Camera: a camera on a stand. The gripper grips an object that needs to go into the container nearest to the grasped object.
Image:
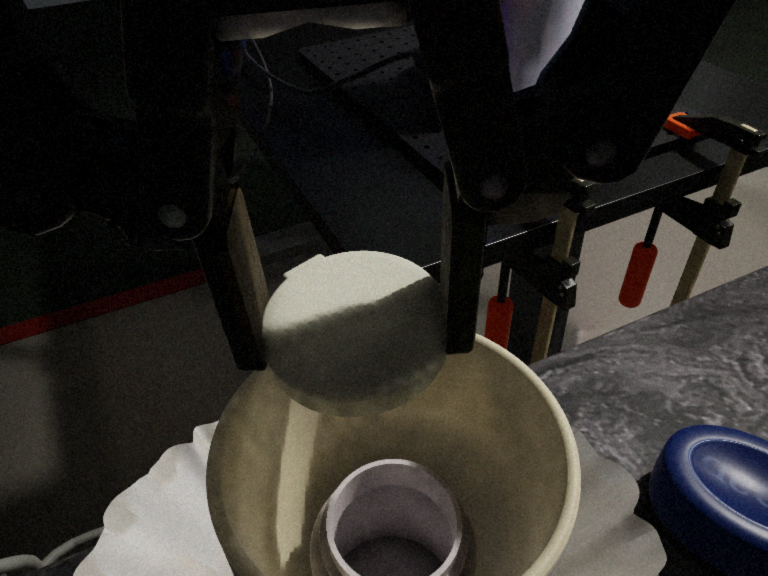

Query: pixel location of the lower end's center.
(357, 336)
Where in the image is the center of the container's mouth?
(392, 441)
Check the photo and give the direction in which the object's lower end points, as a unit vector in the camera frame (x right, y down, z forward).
[0.07, 0.67, 0.74]
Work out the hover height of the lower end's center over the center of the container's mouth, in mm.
18 mm
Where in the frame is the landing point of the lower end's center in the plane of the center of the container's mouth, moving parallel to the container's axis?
(362, 385)
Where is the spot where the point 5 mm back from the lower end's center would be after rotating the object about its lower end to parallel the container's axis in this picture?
(356, 321)
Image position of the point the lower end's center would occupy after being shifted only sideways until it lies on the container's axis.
(390, 392)
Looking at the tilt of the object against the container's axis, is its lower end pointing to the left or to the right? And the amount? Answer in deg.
Right, 3 degrees
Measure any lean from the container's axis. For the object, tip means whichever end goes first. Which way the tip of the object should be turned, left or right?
It should be turned to the left.
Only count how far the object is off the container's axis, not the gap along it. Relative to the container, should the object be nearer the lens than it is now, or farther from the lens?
Nearer
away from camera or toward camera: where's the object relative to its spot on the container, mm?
away from camera, 17 mm
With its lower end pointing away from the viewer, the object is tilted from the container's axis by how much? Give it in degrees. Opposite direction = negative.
7
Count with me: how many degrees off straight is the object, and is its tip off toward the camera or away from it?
7 degrees, away from the camera.
